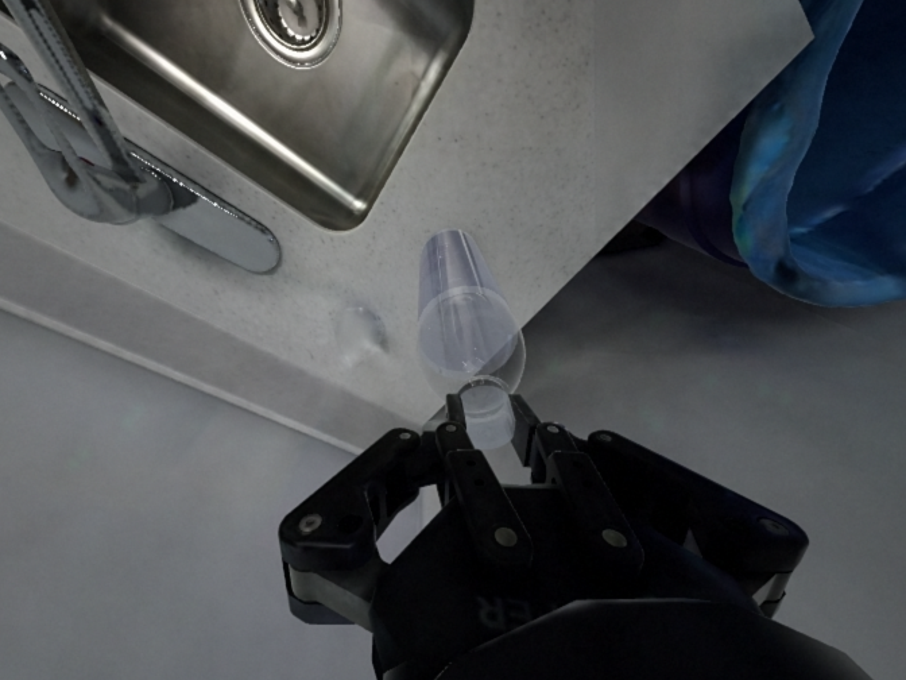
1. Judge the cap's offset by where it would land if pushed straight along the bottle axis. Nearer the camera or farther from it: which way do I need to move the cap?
Nearer the camera.
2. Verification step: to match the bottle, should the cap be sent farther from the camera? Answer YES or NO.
NO
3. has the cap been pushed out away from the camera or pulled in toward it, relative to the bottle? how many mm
pushed out away from the camera, 1.7 mm
